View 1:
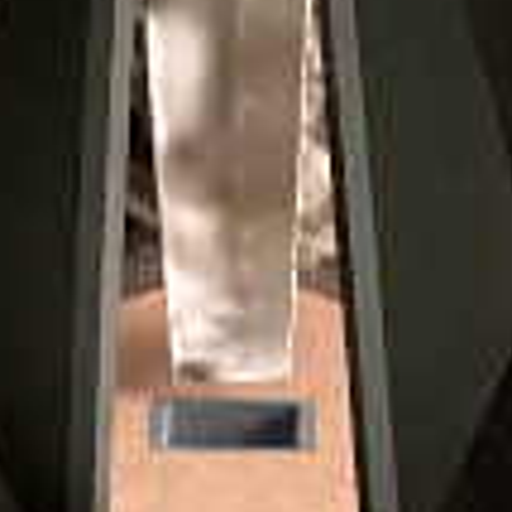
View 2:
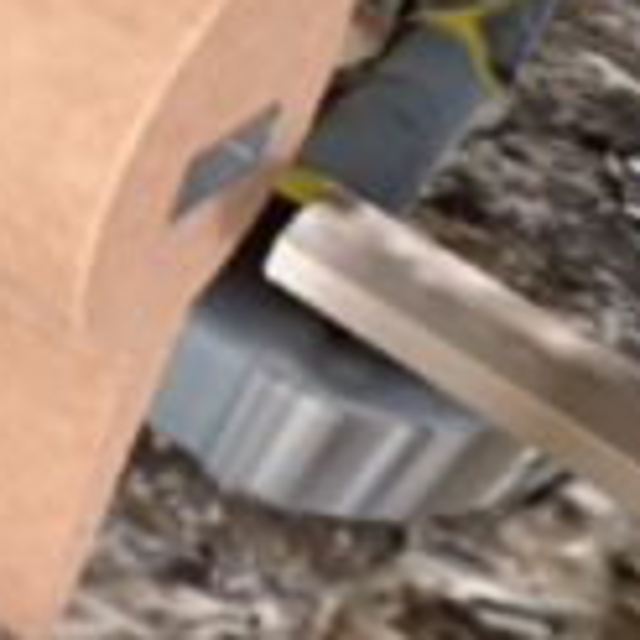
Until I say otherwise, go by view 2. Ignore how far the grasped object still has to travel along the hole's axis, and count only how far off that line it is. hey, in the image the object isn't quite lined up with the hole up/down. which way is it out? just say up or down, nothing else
down

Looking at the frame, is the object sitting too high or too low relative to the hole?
Too low

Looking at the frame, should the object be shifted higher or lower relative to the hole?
Higher

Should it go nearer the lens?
Yes

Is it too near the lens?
No

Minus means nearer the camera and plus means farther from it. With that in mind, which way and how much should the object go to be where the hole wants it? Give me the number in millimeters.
-1.1 mm
